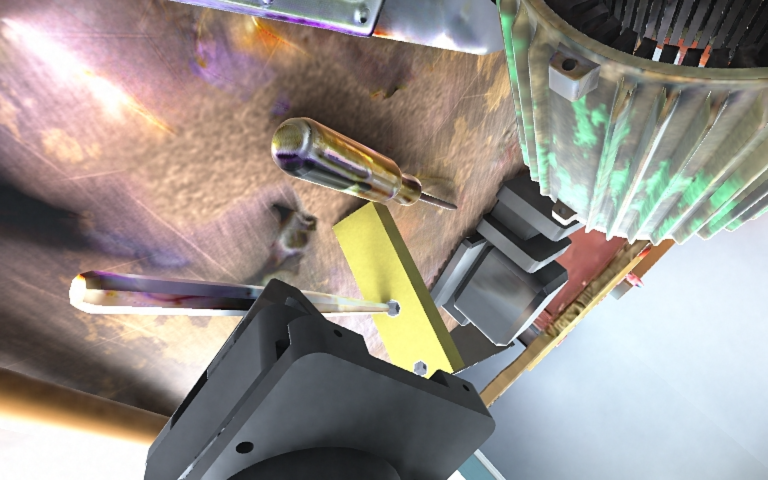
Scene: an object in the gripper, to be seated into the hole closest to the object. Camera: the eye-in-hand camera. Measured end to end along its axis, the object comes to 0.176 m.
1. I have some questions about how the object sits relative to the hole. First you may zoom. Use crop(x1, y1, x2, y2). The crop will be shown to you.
crop(330, 270, 430, 370)
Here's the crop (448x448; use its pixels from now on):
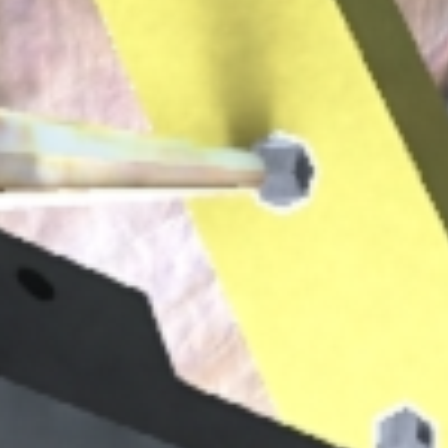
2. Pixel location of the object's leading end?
(248, 172)
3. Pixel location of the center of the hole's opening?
(281, 172)
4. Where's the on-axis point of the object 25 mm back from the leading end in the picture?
(146, 166)
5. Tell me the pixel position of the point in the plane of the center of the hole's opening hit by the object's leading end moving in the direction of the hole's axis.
(250, 172)
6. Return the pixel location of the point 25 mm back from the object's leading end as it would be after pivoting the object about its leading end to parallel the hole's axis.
(164, 178)
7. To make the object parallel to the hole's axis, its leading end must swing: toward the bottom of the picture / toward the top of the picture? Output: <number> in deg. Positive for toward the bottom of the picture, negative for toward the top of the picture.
-3.9
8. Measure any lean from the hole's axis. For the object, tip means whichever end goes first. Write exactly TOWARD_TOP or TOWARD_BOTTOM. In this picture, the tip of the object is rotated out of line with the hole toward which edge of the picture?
TOWARD_BOTTOM
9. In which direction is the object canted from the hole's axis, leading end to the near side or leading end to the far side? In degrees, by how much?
6.0° to the near side
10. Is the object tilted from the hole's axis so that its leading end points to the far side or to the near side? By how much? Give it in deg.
6.0° to the near side
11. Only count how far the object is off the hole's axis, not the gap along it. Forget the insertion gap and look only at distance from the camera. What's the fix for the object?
Move it toward the camera.
